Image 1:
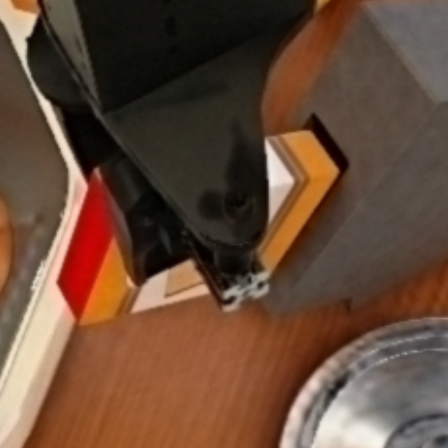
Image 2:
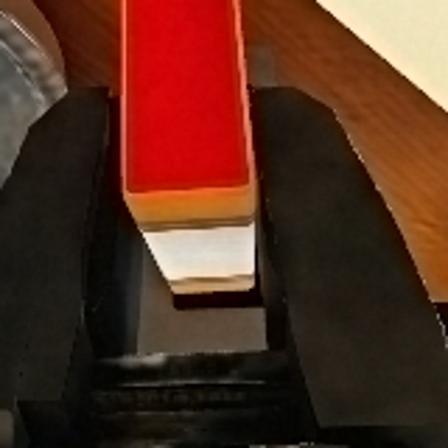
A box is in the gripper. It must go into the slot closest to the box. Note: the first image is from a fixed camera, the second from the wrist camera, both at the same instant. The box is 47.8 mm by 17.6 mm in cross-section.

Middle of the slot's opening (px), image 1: [289, 199]
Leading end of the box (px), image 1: [289, 208]
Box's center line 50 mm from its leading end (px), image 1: [154, 238]
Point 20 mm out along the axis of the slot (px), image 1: [238, 210]
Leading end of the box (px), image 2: [206, 182]
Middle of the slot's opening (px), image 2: [215, 188]
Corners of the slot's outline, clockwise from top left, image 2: [169, 88], [253, 83], [270, 306], [172, 310]
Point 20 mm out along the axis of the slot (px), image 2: [211, 161]
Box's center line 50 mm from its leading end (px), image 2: [191, 94]
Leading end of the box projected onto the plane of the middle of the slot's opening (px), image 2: [207, 182]
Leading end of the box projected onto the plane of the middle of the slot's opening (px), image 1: [290, 207]
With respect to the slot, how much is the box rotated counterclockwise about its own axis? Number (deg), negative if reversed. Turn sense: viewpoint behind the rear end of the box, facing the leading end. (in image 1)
1
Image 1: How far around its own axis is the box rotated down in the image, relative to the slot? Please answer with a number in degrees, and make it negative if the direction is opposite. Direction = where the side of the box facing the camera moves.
-1
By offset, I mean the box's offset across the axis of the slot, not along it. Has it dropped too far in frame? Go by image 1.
Yes
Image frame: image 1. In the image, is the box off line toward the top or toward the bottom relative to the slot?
Toward the bottom
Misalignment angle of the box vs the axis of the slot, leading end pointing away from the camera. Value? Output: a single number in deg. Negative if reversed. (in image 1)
-1
